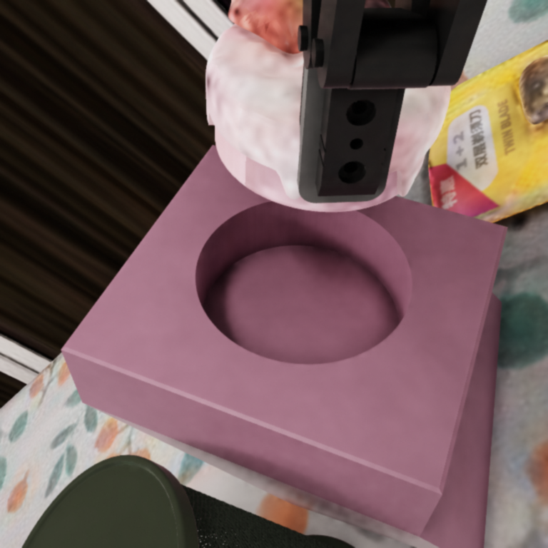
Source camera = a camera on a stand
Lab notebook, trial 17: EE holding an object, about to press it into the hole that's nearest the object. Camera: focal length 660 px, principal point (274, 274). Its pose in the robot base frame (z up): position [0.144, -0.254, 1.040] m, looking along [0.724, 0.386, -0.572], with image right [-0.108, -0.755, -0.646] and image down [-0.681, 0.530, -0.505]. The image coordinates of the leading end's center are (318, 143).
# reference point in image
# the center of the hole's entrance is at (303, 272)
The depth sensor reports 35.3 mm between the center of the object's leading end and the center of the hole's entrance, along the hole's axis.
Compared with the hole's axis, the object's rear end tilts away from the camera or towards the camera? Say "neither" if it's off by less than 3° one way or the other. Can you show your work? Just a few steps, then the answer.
If it were straight, the object would be seen about 52° from end-on
It's seen about 53° from end-on
Its rear end leans 53 - 52 = 1° away from the camera, so its leading end points towards the camera
Answer: neither

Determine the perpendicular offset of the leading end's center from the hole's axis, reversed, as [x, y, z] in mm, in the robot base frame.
[-19.9, 5.6, 1.9]

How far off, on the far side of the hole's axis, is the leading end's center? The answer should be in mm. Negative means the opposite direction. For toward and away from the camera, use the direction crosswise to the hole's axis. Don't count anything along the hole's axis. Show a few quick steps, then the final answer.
Leading end at (318, 143), hole at (303, 272)
Gap along the axis ≈ 35.3 mm
Pushed straight in, it lands at (311, 226)
Its miss has a component of 46.2 px away from the camera
Scale that way ≈ 2.23 px/mm
Offset = 46.2 / 2.23 = 20.7 mm
Answer: 20.7

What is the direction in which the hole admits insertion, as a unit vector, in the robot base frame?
[0.11, 0.65, -0.75]

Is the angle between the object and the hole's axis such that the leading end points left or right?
Left

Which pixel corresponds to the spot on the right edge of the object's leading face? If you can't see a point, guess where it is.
(421, 154)

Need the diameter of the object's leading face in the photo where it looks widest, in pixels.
207 px

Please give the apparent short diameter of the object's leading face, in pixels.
127 px

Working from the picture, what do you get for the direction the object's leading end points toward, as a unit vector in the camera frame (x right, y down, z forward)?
[-0.06, 0.66, 0.75]

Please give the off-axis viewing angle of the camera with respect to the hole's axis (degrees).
41°

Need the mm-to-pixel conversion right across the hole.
3.1
